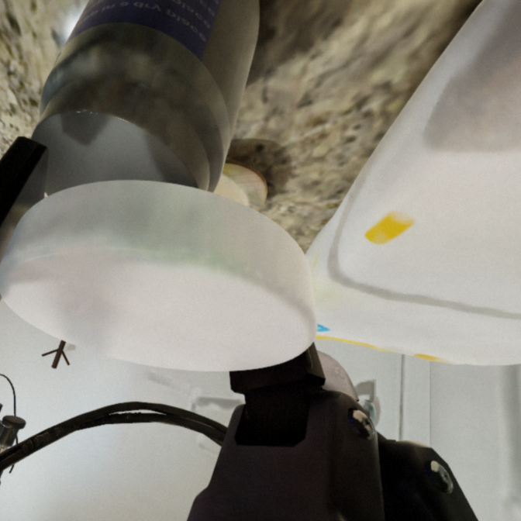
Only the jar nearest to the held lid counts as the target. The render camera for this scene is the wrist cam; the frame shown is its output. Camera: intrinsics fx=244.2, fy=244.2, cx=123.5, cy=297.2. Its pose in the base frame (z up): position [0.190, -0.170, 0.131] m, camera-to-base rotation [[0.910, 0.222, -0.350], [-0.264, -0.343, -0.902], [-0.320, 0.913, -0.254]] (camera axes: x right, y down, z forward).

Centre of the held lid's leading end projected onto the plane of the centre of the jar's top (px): (179, 194)
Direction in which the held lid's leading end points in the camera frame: [0.20, -0.88, 0.43]

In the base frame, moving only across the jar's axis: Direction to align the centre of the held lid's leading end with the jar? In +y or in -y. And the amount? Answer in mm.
-y, 5.1 mm

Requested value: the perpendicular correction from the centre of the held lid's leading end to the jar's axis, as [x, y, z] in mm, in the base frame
[-22.8, -5.1, 0.0]

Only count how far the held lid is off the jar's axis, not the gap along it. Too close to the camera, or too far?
Too close.

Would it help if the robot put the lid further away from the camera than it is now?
Yes

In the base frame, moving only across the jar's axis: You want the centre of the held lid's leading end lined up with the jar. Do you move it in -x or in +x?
-x
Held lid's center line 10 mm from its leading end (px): (140, 331)
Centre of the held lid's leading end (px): (147, 293)

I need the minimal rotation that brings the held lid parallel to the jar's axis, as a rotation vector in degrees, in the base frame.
[8, -9, 0]

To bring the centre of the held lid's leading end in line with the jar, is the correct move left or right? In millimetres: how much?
Left, 18.5 mm

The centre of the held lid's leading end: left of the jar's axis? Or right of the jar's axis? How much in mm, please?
Right, 18.5 mm

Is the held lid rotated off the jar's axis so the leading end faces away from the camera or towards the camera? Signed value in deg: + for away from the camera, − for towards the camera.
11

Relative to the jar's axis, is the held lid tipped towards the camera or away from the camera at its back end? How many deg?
Towards, 11°
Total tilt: 12°
